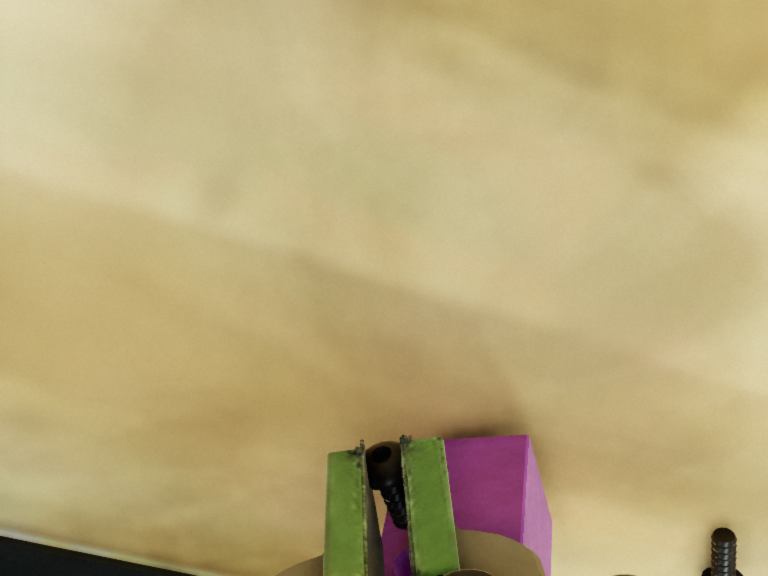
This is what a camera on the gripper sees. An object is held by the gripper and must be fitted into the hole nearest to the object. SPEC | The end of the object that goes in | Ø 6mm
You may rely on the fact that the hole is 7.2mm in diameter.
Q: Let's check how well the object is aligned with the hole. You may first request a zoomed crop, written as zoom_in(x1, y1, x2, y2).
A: zoom_in(320, 366, 530, 576)
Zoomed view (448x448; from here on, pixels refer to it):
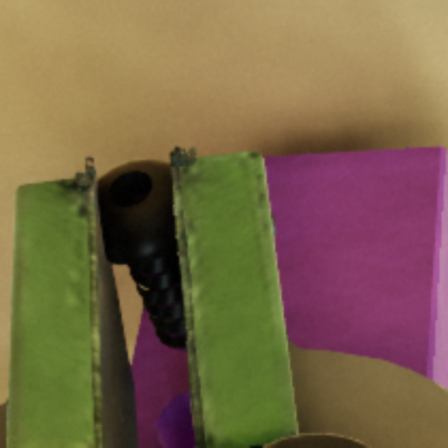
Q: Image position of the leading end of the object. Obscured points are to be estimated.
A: [189, 328]
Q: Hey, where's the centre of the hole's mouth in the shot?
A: [194, 423]
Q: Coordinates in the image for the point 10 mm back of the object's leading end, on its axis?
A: [160, 259]
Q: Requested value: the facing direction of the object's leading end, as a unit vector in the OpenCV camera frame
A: [0.27, 0.77, 0.58]
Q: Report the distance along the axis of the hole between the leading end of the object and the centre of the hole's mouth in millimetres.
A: 6 mm
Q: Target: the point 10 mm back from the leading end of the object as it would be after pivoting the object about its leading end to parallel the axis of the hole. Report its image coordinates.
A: [159, 257]
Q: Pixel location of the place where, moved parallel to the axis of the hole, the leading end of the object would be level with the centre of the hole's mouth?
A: [205, 368]
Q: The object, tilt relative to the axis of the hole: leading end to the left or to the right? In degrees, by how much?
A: 0 degrees
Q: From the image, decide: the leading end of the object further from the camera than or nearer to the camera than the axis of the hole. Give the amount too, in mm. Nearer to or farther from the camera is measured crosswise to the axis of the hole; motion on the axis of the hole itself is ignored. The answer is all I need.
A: 5 mm further
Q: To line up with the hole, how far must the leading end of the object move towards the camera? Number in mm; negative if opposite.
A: 5
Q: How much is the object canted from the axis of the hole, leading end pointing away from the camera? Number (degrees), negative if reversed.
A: 1
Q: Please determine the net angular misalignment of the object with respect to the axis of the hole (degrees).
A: 1
